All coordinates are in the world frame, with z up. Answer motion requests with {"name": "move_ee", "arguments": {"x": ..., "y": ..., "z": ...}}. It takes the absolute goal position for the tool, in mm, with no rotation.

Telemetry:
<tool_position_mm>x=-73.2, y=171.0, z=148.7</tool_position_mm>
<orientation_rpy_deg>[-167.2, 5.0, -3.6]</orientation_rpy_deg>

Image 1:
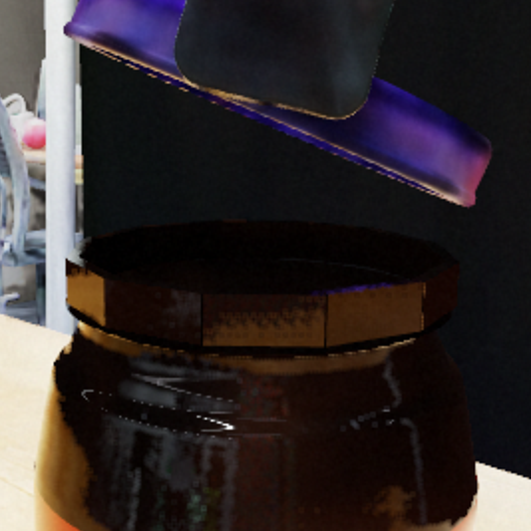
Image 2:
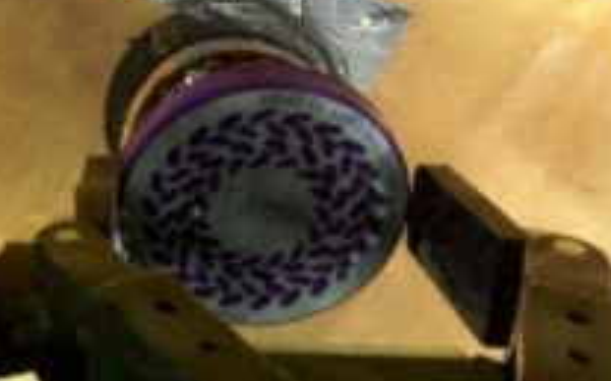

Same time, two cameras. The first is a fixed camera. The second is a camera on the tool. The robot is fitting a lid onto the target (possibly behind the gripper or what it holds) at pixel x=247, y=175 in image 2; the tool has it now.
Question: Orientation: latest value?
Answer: [-167.2, 5.0, -3.6]

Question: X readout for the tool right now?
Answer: -73.2 mm
